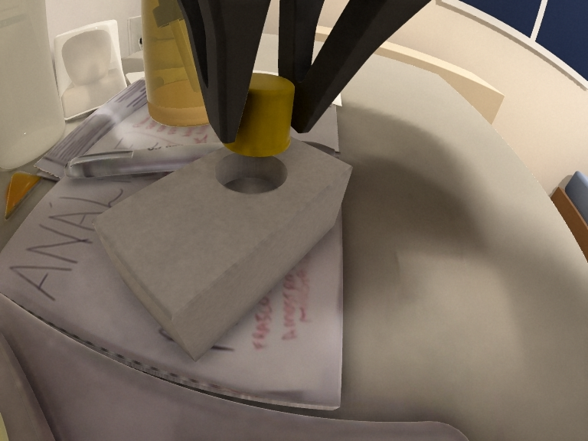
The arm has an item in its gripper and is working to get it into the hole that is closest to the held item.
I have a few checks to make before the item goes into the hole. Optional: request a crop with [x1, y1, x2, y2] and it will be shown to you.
[160, 60, 330, 230]
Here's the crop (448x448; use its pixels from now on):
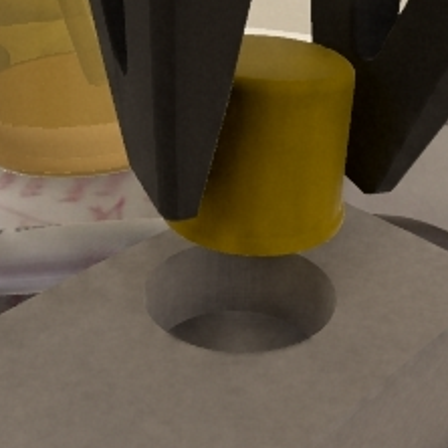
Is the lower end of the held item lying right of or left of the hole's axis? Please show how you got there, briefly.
Bottom at [252, 208], hole at [240, 291]
Gap along the axis ≈ 8.3 mm
Pushed straight in, it lands at [248, 265]
Its miss has a component of 6.6 px right
Scale that way ≈ 8.18 px/mm
Offset = 6.6 / 8.18 = 0.8 mm
=> Right
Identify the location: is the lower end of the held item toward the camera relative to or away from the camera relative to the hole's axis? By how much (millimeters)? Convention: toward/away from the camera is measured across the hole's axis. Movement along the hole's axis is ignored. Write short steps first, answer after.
Bottom at [252, 208], hole at [240, 291]
Gap along the axis ≈ 8.3 mm
Pushed straight in, it lands at [248, 265]
Its miss has a component of 25.5 px away from the camera
Scale that way ≈ 4.55 px/mm
Offset = 25.5 / 4.55 = 5.6 mm
=> Away, 5.6 mm
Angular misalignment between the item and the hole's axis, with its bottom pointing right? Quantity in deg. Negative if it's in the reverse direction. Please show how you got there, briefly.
Bottom at [252, 208]
10 mm back along its center line: [259, 131]
If it were straight, that would be at [258, 131]
The difference has a component of 1.6 px right
At about 8.95 px/mm, that's 1.6 / 8.95 = 0.2 mm
Its top leans asin(0.2 / 10) = 1° that way, so its bottom points left
=> -1
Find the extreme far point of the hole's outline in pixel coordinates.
[243, 241]
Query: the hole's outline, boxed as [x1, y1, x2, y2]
[143, 240, 336, 353]
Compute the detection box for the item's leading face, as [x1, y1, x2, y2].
[160, 168, 343, 256]
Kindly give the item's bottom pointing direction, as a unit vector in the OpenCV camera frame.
[-0.15, 0.70, 0.70]
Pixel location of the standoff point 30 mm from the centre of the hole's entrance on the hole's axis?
[257, 45]
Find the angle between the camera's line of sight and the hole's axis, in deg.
55°
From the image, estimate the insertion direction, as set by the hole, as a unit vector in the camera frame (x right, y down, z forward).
[-0.14, 0.70, 0.70]
